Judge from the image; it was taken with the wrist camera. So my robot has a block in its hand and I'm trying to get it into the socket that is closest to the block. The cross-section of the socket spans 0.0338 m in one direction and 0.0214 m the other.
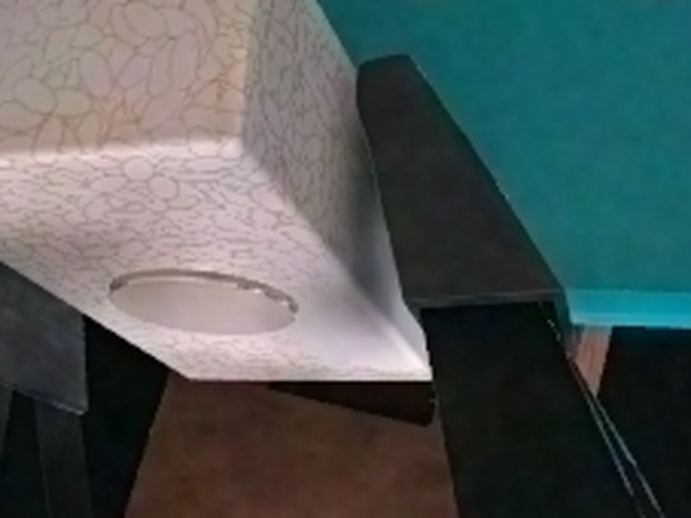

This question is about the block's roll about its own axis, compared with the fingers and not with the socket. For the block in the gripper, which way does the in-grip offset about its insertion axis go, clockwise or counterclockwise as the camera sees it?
clockwise
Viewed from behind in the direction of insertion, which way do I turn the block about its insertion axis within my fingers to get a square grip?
Anticlockwise
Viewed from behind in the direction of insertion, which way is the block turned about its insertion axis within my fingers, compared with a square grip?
Clockwise
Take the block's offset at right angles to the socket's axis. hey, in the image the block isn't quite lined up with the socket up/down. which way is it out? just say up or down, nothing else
down
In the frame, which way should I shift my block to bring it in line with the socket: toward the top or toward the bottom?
top
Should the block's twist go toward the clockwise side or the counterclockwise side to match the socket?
clockwise
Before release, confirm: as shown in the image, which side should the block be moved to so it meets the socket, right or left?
Left
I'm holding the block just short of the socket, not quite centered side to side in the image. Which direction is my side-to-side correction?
Leftward.
